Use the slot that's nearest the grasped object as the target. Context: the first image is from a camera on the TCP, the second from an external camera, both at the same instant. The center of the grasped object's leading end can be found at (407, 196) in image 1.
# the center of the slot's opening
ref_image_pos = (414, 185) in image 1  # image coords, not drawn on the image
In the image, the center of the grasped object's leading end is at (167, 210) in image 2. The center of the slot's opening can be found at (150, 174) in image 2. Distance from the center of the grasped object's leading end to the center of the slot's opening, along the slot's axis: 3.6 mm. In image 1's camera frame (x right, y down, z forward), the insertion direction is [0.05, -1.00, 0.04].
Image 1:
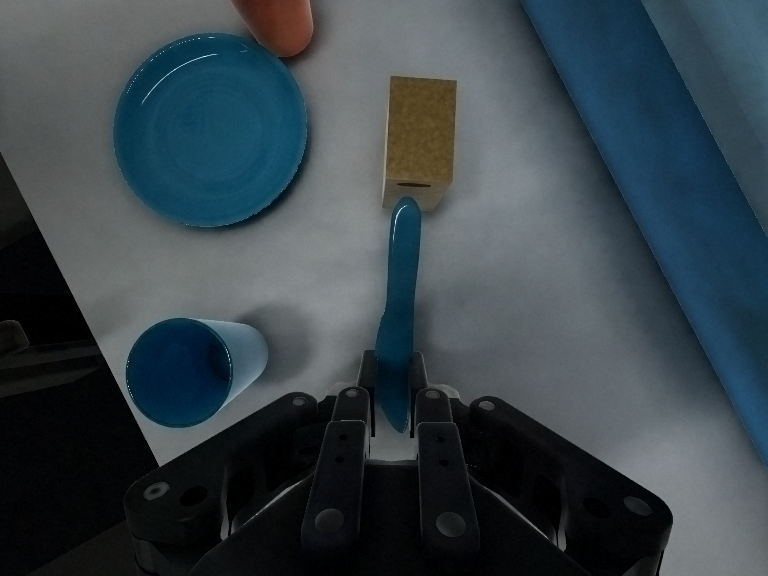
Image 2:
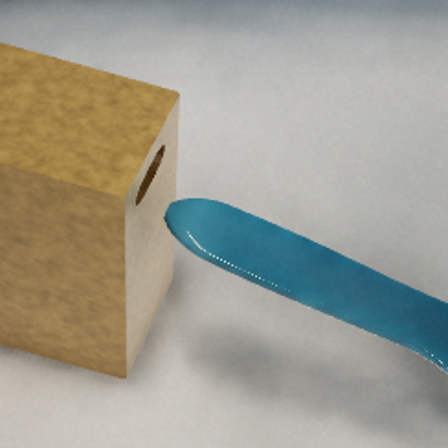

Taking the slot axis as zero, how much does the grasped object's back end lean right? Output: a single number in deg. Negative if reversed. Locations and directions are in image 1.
-1

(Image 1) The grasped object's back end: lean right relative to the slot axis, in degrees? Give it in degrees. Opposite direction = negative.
-1

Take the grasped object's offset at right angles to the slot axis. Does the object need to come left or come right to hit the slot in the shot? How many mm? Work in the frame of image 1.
Right, 2 mm

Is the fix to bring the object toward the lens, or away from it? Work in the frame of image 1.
Toward the lens, 5 mm.

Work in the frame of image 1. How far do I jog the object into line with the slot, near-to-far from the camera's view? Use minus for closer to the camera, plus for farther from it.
-5 mm

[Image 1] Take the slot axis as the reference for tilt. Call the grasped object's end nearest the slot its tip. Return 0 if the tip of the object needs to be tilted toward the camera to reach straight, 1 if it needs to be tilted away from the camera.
1
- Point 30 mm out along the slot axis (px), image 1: (410, 258)
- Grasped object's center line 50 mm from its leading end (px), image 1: (400, 312)
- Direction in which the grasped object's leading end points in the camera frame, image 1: [0.05, -0.99, -0.16]
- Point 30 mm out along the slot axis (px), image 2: (329, 224)
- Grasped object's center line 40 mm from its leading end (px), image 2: (389, 306)
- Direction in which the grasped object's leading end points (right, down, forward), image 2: [-0.91, -0.38, -0.15]
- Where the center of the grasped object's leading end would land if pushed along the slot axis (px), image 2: (146, 204)
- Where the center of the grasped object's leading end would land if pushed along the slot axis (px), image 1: (408, 188)
